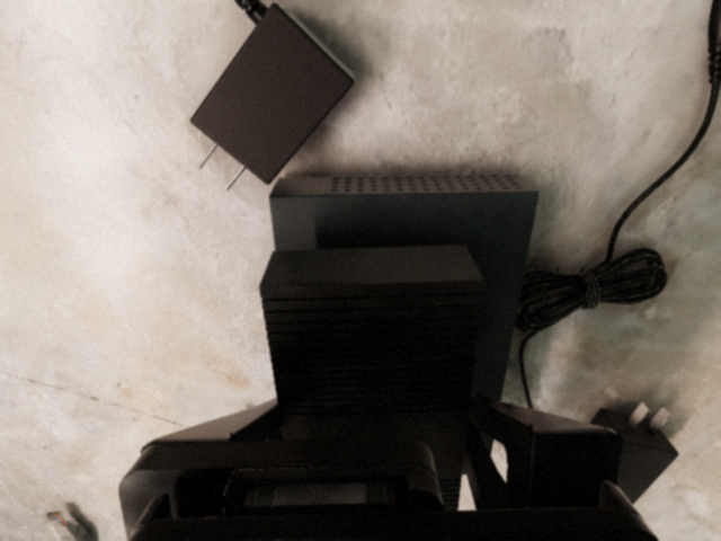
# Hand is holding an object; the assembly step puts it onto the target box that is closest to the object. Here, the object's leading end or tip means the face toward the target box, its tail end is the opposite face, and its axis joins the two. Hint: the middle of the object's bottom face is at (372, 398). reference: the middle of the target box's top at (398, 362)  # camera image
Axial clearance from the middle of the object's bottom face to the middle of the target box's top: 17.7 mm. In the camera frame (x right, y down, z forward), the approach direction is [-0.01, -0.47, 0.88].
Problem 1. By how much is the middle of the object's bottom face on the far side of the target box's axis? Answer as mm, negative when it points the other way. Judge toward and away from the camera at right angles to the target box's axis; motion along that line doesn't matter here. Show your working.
Leading end at (372, 398), target box at (398, 362)
Gap along the axis ≈ 17.7 mm
Pushed straight on, it lands at (371, 370)
Its miss has a component of 6.0 px to the far side
Scale that way ≈ 1.71 px/mm
Offset = 6.0 / 1.71 = 3.5 mm
Answer: 3.5
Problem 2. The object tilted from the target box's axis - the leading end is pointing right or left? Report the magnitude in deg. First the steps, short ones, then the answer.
Leading end at (372, 398)
20 mm back along its center line: (374, 435)
If it were straight, that would be at (374, 436)
The difference has a component of 0.3 px right
At about 2.61 px/mm, that's 0.3 / 2.61 = 0.1 mm
Its tail end leans asin(0.1 / 20) = 0° that way
Answer: 0°
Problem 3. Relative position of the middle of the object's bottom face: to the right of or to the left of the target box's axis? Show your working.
Leading end at (372, 398), target box at (398, 362)
Gap along the axis ≈ 17.7 mm
Pushed straight on, it lands at (371, 370)
Its miss has a component of 27.3 px left
Scale that way ≈ 2.2 px/mm
Offset = 27.3 / 2.2 = 12.4 mm
Answer: left
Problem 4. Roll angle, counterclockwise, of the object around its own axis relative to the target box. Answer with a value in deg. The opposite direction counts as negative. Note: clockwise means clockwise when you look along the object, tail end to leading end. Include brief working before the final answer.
Across its leading end, its midline runs from (293, 400) to (452, 395)
Matched to the target box, that would run from (293, 399) to (451, 397)
So it's rolled about 1° counterclockwise
Answer: 1
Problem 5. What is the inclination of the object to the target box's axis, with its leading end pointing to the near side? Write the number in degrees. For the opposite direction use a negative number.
-1
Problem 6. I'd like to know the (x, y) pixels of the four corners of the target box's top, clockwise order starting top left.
(267, 195), (541, 192), (488, 476), (300, 478)
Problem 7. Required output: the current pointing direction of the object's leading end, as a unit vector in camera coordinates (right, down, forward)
[-0.01, -0.46, 0.89]
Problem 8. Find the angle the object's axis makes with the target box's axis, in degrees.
1
